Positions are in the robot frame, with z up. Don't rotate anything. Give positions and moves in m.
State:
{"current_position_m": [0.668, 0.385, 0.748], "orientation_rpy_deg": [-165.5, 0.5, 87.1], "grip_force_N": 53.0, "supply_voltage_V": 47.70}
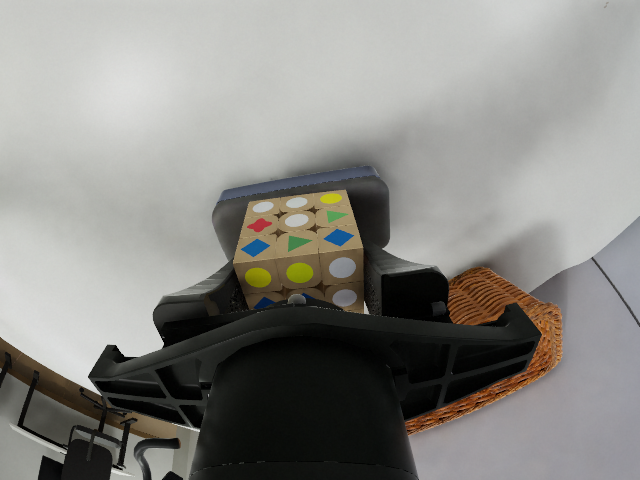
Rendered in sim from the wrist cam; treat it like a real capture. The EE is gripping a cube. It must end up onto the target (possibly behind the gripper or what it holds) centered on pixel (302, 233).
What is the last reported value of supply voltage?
47.70 V
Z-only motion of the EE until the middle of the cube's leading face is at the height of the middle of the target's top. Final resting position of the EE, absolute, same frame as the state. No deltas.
[0.668, 0.385, 0.742]
